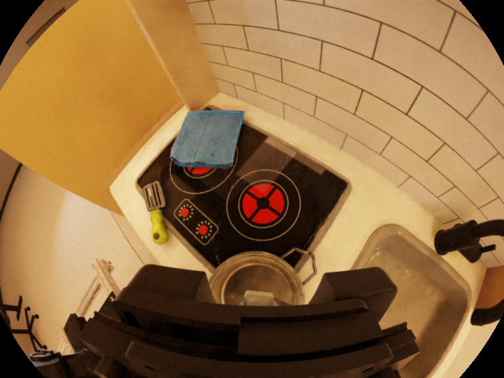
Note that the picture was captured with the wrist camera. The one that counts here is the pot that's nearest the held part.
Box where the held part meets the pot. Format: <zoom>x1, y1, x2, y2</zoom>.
<zoom>180, 168, 390, 378</zoom>
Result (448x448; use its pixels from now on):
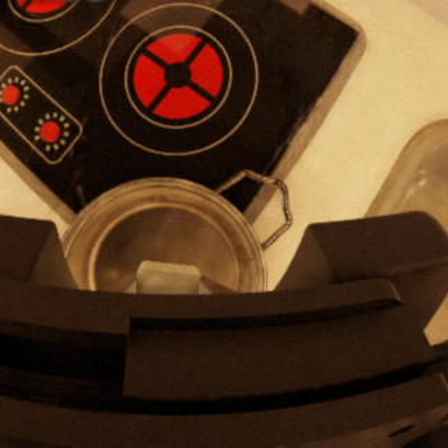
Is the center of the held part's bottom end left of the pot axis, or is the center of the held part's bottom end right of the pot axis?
Right
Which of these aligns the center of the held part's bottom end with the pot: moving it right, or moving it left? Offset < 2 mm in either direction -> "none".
Left
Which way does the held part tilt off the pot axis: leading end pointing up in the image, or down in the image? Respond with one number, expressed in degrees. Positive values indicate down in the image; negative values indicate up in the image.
-1.7
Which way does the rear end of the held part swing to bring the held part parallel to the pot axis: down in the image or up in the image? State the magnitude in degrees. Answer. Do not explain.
Up, 1.7°
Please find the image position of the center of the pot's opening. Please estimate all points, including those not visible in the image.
(155,284)
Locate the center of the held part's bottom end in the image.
(166,289)
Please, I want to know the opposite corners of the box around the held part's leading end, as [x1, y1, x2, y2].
[135, 259, 198, 318]
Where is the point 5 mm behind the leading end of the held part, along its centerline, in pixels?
(166,292)
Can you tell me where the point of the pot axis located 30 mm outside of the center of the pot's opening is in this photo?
(143,298)
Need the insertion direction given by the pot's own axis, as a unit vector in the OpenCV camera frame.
[0.16, 0.38, 0.91]
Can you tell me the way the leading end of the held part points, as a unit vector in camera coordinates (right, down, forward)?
[0.04, 0.36, 0.93]
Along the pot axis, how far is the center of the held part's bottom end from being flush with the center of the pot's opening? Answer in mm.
Unclear from nearly end-on: probably 8 to 28 mm. A look from the side would help.
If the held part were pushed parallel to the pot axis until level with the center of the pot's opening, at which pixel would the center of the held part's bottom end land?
(170,284)
